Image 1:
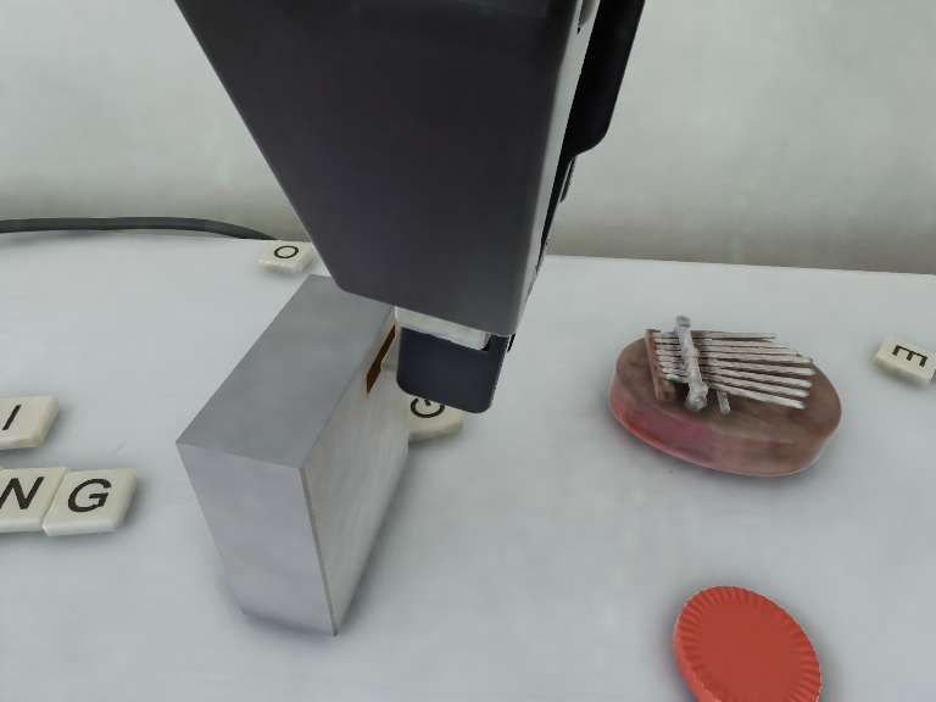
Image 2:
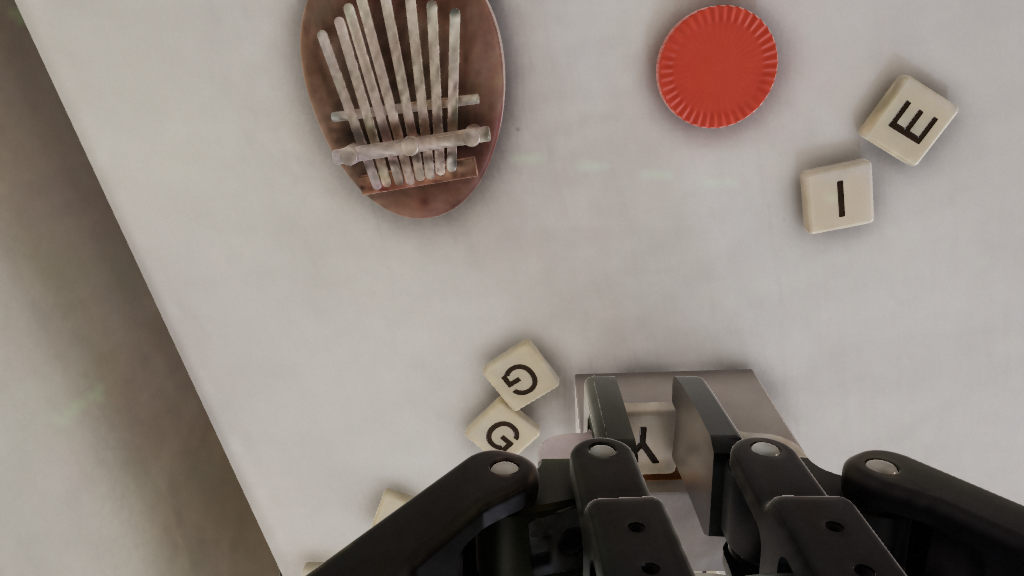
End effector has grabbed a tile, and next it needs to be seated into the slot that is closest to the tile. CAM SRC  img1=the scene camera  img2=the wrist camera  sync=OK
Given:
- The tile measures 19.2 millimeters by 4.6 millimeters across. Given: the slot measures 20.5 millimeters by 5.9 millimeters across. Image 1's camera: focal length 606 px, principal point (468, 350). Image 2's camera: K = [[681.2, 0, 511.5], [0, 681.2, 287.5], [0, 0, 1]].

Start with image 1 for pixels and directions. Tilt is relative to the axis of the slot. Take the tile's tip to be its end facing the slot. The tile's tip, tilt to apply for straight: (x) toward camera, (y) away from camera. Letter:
x
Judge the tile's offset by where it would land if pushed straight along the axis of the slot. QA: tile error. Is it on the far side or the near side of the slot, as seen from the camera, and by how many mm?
Far side, 2 mm
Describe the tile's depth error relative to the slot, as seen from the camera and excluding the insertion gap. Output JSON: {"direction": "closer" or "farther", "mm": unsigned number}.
{"direction": "farther", "mm": 2}
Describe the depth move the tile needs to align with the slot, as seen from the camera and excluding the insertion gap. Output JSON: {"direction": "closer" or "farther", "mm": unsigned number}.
{"direction": "closer", "mm": 2}
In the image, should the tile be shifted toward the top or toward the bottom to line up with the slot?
Toward the bottom
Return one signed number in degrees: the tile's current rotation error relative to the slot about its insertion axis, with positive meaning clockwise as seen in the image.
-5
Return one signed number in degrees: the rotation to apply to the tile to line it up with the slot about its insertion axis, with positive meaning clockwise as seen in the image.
5
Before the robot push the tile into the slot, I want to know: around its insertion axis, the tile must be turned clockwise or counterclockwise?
Clockwise
